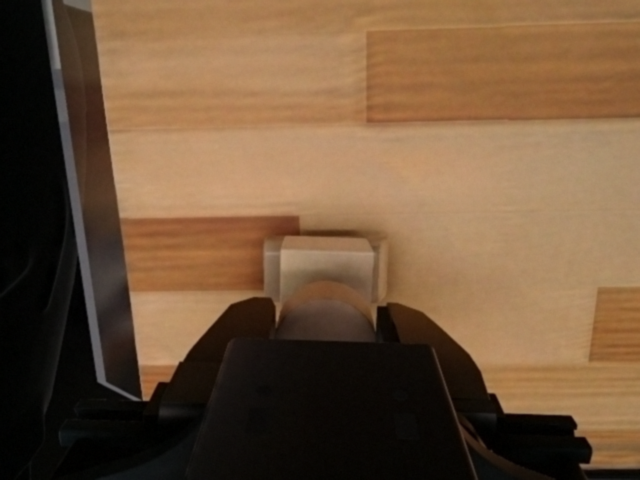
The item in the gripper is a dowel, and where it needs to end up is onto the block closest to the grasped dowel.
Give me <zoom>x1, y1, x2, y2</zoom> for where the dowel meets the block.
<zoom>240, 230, 420, 410</zoom>
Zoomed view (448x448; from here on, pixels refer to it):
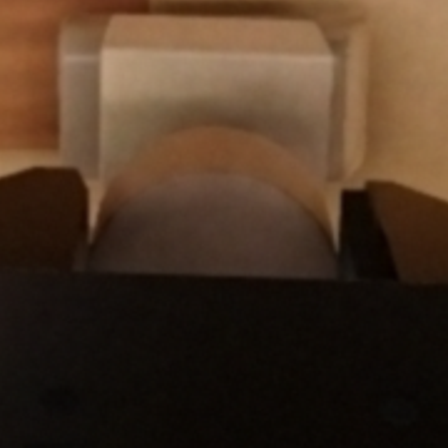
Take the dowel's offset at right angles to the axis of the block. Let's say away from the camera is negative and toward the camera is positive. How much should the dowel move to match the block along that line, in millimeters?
+2.2 mm
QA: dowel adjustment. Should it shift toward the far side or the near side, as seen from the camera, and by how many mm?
Near side, 2.2 mm
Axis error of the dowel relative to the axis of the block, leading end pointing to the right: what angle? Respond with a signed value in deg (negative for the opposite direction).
-1
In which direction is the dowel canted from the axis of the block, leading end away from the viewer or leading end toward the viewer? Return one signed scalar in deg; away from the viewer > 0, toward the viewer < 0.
2
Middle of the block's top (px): (213, 162)
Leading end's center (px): (213, 236)
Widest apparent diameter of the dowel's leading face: 235 px
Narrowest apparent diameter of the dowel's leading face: 218 px
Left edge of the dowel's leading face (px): (95, 230)
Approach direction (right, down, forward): [0.03, -0.28, 0.96]
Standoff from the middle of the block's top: 0.0175 m
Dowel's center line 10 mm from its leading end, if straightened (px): (211, 277)
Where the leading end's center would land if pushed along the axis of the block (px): (216, 177)
